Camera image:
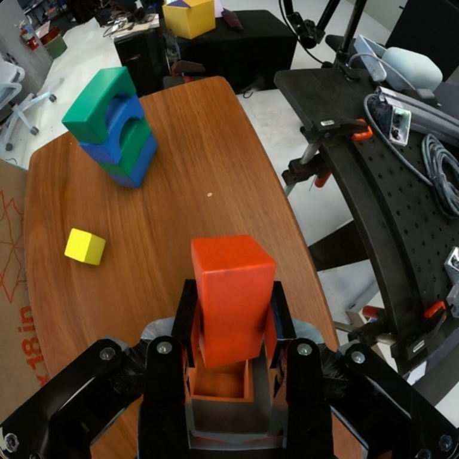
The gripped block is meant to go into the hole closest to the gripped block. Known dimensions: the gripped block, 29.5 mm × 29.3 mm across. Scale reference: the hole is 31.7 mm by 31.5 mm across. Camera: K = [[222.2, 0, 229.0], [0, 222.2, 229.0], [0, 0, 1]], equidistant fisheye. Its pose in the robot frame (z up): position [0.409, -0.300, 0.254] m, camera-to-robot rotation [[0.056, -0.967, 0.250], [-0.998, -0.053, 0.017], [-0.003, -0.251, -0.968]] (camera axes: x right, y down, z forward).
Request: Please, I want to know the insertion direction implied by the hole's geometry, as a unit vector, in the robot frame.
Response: [-0.83, 0.00, -0.56]
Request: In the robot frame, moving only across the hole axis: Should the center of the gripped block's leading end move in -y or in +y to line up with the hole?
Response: +y
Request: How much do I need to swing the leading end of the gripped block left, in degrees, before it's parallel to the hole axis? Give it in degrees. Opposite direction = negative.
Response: 0
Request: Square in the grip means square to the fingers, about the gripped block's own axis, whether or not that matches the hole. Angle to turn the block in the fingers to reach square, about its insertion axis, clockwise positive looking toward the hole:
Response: +17°
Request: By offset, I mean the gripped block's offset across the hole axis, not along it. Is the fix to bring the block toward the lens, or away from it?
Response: Toward the lens, 14 mm.
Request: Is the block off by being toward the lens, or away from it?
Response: Away from the lens, 14 mm.
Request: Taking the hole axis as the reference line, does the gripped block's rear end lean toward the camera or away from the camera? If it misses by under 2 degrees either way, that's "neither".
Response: neither
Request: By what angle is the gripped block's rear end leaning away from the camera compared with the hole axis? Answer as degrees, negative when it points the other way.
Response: -1
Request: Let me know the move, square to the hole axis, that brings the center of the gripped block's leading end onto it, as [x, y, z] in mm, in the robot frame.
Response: [-7.8, 2.4, 11.5]
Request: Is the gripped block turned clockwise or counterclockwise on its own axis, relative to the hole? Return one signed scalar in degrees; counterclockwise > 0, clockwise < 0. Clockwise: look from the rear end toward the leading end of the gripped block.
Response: 19
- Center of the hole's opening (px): [219, 373]
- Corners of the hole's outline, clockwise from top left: [195, 349], [247, 353], [248, 398], [186, 393]
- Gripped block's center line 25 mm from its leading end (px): [227, 312]
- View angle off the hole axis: 33 degrees
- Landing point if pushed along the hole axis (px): [225, 354]
